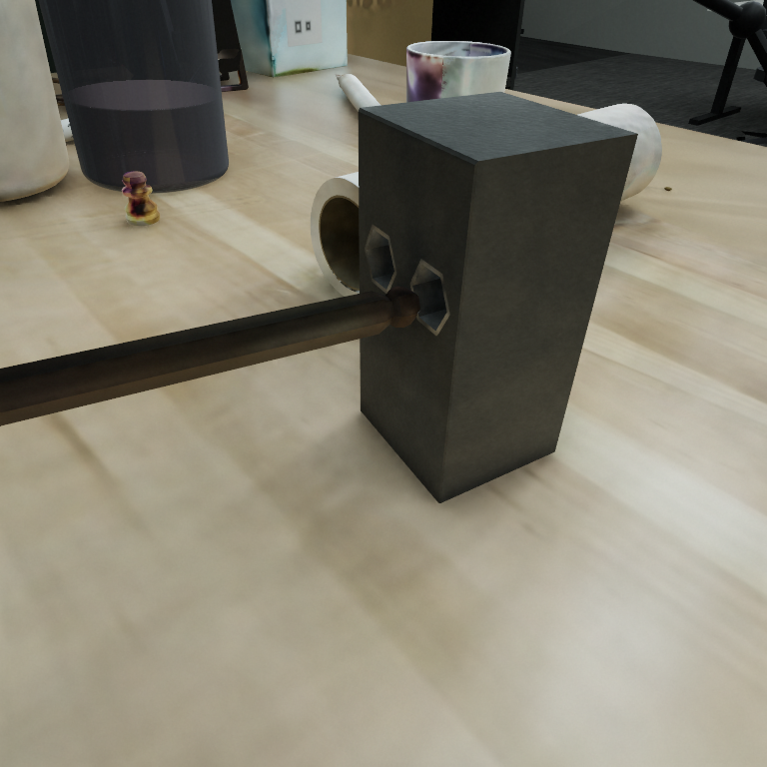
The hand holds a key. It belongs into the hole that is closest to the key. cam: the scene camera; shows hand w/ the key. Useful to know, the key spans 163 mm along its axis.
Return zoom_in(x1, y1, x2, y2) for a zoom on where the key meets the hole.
zoom_in(240, 200, 460, 420)
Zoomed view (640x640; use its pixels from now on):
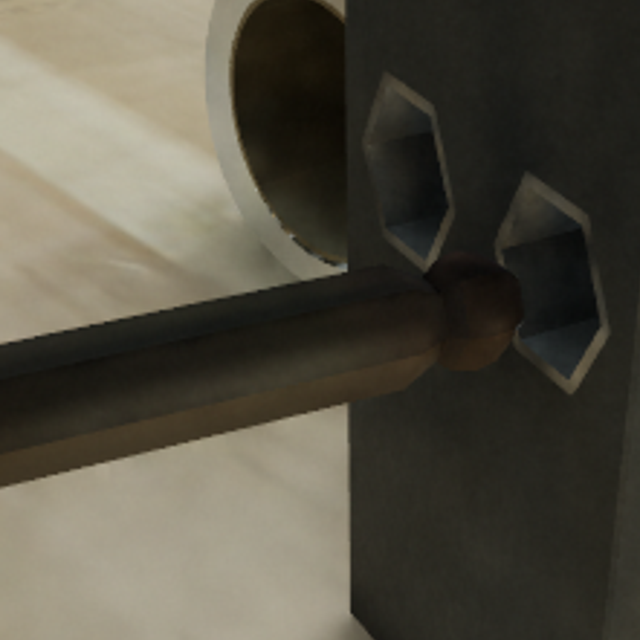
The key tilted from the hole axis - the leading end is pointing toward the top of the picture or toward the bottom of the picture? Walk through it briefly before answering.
Leading end at [506, 302]
30 mm back along its center line: [173, 376]
If it were straight, that would be at [172, 395]
The difference has a component of 18.1 px toward the top of the picture
At about 13.34 px/mm, that's 18.1 / 13.34 = 1.4 mm
Its tail end leans asin(1.4 / 30) = 3° that way, so its leading end points toward the bottom of the picture
=> Down
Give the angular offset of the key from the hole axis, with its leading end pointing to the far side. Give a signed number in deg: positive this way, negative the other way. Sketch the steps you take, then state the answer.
If it were straight, the key would be seen about 61° from end-on
It's seen about 58° from end-on
Its tail end leans 61 - 58 = 3° to the near side, so its leading end points to the far side
=> 3
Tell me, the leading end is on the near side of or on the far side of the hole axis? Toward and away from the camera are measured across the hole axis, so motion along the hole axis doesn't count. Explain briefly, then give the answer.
Leading end at [506, 302], hole at [549, 285]
Gap along the axis ≈ 2.0 mm
Pushed straight in, it lands at [526, 296]
Its miss has a component of 24.8 px to the far side
Scale that way ≈ 6.14 px/mm
Offset = 24.8 / 6.14 = 4.0 mm
=> Far side
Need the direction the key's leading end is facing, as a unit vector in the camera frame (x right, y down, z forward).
[0.86, -0.25, 0.46]
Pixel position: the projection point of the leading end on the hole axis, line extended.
[528, 291]
